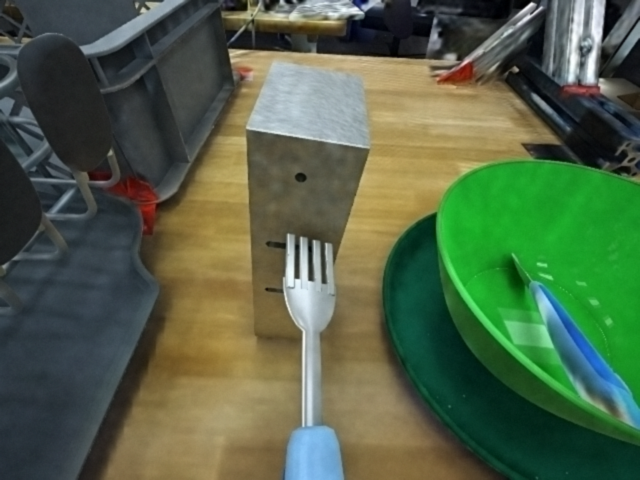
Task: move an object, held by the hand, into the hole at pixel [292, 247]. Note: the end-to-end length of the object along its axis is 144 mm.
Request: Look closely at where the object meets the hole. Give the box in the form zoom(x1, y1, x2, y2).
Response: zoom(150, 110, 520, 480)
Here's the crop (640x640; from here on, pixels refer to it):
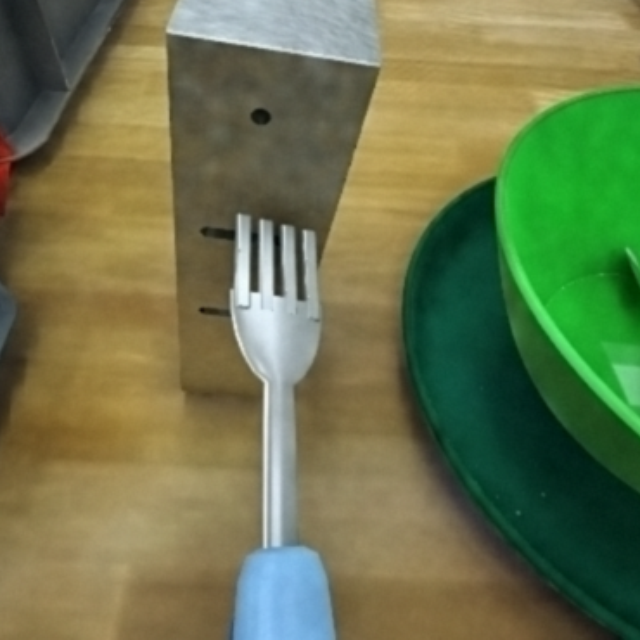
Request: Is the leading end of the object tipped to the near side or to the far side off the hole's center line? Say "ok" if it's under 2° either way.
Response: Near side
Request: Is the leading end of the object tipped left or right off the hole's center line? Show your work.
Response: Leading end at x=276, y=222
50 mm back along its center line: x=280, y=502
If it were straight, that would be at x=251, y=492
The difference has a component of 32.9 px right
At about 6.85 px/mm, that's 32.9 / 6.85 = 4.8 mm
Its tail end leans asin(4.8 / 50) = 6° that way, so its leading end points left
Final answer: Left
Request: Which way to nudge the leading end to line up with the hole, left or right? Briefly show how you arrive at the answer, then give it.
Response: Leading end at x=276, y=222, hole at x=246, y=237
Gap along the axis ≈ 3.9 mm
Pushed straight in, it lands at x=278, y=208
Its miss has a component of 28.4 px right
Scale that way ≈ 4.67 px/mm
Offset = 28.4 / 4.67 = 6.1 mm
Final answer: Left
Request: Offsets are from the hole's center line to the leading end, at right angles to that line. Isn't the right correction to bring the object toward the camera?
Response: No
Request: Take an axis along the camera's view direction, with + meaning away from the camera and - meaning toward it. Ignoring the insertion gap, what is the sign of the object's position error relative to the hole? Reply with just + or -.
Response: -
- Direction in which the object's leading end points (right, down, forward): [-0.03, -0.86, 0.52]
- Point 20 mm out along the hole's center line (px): x=235, y=315
